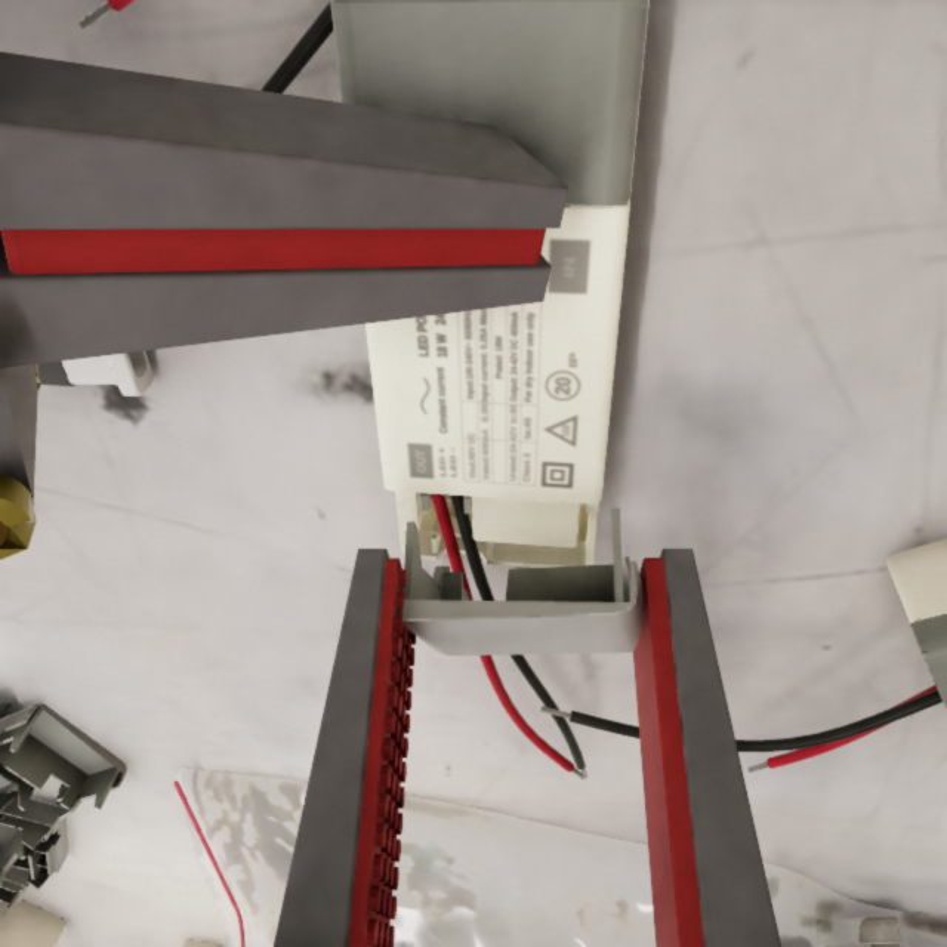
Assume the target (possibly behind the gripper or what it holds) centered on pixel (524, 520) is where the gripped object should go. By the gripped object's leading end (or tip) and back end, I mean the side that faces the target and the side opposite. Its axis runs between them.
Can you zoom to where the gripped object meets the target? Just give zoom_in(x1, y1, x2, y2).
zoom_in(370, 390, 700, 720)
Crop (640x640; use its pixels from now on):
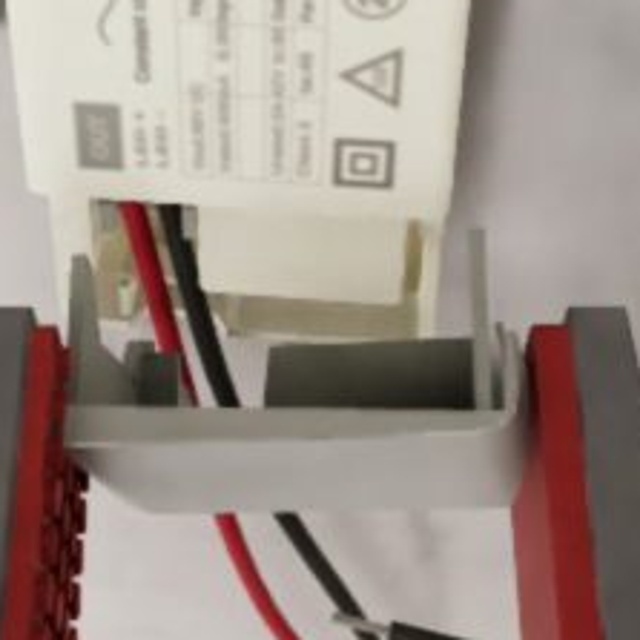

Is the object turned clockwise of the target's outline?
No.

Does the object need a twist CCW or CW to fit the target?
It needs an 11° twist CW.

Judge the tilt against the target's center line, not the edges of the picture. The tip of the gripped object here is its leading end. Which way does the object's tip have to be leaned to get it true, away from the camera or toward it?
Away

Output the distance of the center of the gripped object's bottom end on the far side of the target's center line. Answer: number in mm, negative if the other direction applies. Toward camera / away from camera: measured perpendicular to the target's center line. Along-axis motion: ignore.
-3.4

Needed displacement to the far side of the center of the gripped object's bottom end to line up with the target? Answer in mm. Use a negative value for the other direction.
3.4

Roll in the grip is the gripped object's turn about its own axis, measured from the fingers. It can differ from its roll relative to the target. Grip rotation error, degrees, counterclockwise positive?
+12°

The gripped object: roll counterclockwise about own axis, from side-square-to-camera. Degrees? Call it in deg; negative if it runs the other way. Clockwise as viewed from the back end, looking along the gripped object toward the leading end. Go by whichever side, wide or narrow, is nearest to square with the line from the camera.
12

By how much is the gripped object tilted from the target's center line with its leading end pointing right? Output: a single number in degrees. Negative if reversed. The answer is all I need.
-6

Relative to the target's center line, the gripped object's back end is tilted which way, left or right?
right
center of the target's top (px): (300, 251)
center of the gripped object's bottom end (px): (297, 287)
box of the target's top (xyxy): [194, 192, 410, 308]
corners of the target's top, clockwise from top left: (194, 192), (410, 206), (402, 308), (197, 293)
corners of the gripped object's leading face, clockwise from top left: (71, 254), (484, 227), (507, 318), (144, 336)
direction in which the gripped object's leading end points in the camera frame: [0.04, -0.90, 0.43]
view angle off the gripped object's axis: 69°
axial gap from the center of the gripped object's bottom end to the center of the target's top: 8.8 mm
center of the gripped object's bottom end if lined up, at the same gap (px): (292, 314)
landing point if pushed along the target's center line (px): (304, 225)
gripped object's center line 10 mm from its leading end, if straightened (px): (287, 365)
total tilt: 27°
